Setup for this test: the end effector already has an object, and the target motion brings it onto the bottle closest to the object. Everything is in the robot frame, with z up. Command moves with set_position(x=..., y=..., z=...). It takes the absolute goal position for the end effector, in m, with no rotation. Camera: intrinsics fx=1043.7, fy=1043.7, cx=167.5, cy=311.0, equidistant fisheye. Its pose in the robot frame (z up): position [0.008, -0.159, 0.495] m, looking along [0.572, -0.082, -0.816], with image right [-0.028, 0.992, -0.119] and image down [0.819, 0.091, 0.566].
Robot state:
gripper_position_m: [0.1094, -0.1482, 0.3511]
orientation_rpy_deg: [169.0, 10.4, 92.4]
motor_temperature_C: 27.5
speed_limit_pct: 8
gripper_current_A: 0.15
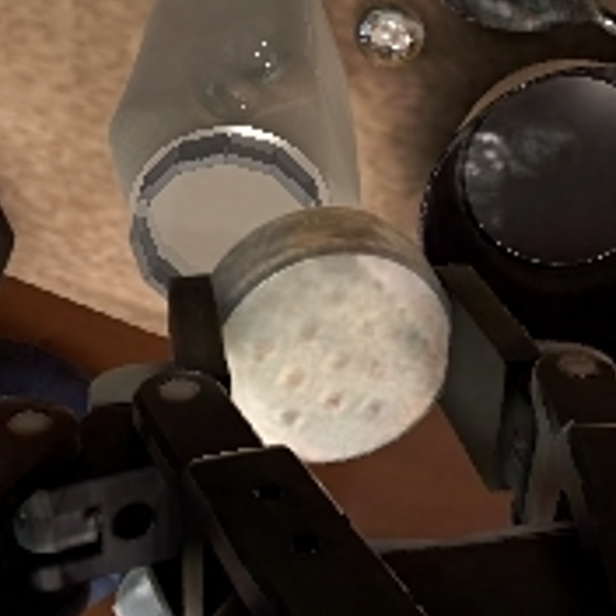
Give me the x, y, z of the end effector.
[0.1094, -0.1482, 0.3511]
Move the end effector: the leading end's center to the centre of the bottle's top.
set_position(x=0.1059, y=-0.1648, z=0.3365)
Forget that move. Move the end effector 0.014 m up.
set_position(x=0.1094, y=-0.1482, z=0.3651)
